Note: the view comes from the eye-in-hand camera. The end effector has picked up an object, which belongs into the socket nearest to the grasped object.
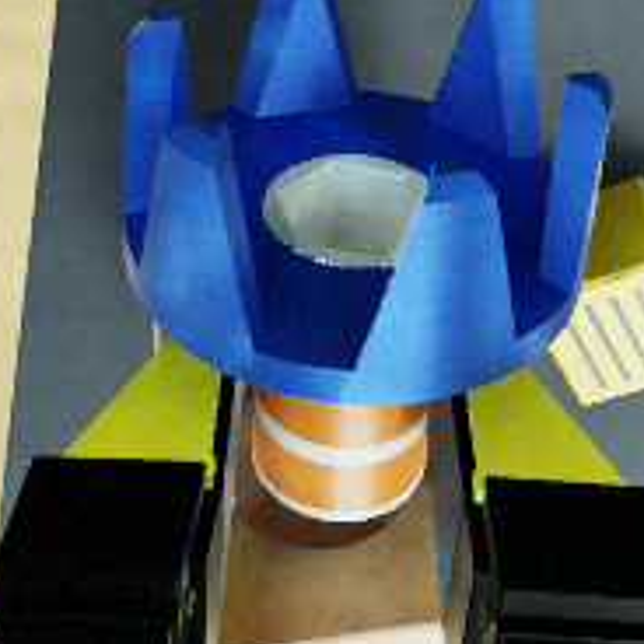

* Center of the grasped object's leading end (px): [338, 452]
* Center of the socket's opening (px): [317, 457]
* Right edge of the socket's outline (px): [416, 464]
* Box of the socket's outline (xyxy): [218, 377, 416, 549]
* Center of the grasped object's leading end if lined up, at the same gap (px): [318, 438]
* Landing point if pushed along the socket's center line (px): [337, 472]

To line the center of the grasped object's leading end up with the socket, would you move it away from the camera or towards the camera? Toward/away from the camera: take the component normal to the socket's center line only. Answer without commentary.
Away

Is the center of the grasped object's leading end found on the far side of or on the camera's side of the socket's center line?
Camera's side

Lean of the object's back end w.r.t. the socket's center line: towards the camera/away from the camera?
Away

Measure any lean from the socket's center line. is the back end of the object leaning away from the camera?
yes
